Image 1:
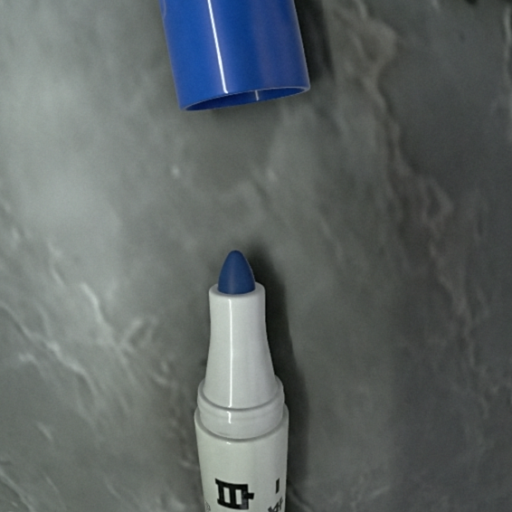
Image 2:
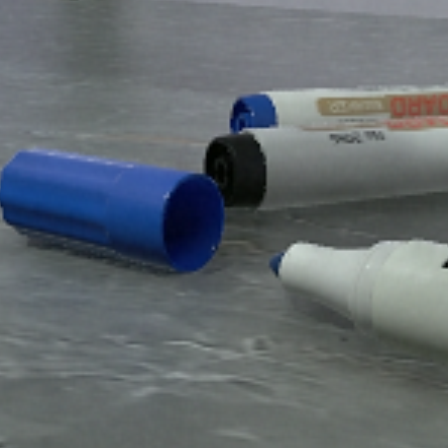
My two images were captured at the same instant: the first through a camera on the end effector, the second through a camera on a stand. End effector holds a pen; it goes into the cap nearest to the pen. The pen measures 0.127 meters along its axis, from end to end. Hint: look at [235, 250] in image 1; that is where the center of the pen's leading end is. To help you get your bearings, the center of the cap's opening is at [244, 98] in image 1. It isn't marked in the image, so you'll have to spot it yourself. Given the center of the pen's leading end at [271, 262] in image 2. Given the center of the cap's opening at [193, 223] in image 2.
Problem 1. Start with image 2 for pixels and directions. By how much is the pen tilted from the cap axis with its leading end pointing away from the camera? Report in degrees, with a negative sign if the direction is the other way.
8.2
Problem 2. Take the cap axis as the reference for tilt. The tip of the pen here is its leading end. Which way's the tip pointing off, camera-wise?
Away from the camera.
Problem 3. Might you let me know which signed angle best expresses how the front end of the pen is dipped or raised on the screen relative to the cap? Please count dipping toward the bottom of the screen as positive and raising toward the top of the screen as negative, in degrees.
-1.5°
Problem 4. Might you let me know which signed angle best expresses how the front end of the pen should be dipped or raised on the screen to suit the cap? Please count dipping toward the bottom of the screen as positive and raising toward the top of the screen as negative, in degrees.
+1.5°
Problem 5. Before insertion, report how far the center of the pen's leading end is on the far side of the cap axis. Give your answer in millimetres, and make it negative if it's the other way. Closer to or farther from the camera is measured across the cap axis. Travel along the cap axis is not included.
-3
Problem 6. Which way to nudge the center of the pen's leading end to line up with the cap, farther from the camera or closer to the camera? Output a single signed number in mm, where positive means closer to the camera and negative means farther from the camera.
-3
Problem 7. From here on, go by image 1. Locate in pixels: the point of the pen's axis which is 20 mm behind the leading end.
[240, 390]
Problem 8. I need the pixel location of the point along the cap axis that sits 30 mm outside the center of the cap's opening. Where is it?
[285, 345]
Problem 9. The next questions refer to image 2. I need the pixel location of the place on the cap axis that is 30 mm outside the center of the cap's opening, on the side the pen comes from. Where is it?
[369, 257]
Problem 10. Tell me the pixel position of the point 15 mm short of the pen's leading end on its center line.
[354, 282]
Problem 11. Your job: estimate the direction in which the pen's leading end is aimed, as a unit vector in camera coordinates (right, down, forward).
[-0.71, -0.27, 0.65]
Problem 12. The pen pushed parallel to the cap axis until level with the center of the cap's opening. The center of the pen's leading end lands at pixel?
[173, 241]
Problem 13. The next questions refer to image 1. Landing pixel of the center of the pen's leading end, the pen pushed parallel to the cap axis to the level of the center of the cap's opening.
[208, 107]
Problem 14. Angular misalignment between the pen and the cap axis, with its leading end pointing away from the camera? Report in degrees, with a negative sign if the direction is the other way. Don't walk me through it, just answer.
0.6
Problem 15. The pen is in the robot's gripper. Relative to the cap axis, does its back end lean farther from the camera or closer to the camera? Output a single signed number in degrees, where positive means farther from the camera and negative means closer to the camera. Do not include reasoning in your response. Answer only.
-0.6
